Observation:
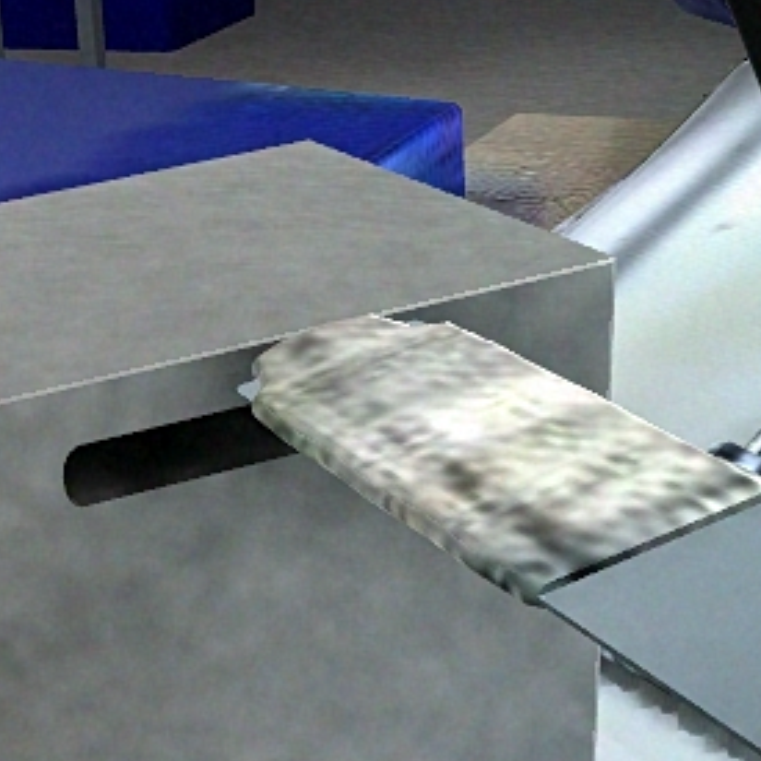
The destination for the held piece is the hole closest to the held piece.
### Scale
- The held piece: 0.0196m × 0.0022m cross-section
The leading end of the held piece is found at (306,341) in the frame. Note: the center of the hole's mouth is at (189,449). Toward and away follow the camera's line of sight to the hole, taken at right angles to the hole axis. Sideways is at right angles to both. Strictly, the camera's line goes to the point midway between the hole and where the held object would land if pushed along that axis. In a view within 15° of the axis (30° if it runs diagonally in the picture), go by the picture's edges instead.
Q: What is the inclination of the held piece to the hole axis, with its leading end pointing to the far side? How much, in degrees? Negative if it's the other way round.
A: -1

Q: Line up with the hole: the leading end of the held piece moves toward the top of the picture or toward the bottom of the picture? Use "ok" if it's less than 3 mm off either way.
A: down

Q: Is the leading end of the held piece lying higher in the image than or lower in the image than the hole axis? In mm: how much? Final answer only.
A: higher, 13.0 mm

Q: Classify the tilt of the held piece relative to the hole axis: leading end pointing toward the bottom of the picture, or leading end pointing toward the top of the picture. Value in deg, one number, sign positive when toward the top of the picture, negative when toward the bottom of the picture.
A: 0

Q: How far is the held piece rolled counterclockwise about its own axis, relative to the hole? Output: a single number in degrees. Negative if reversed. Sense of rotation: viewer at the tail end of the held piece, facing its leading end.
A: 8

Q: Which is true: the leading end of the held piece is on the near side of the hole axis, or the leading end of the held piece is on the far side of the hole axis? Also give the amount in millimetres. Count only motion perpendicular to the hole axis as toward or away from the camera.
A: far side, 3.2 mm

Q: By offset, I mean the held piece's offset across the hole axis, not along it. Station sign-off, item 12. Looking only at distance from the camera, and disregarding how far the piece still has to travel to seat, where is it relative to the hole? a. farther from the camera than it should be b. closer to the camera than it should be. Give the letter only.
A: a

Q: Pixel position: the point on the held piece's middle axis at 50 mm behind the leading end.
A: (727,591)

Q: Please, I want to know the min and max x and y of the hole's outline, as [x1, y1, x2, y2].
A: [63, 395, 311, 504]

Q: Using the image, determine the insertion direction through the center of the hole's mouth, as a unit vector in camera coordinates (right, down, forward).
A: [-0.30, -0.35, 0.89]

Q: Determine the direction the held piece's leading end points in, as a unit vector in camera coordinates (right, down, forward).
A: [-0.31, -0.36, 0.88]

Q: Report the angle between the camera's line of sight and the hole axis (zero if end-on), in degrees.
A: 34°

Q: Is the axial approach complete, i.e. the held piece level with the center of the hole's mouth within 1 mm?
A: yes

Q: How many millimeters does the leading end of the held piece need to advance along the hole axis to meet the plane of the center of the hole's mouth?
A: 0.4 mm

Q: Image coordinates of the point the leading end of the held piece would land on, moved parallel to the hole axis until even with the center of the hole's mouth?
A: (304,340)

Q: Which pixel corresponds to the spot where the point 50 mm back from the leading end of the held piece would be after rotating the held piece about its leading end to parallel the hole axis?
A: (722,582)
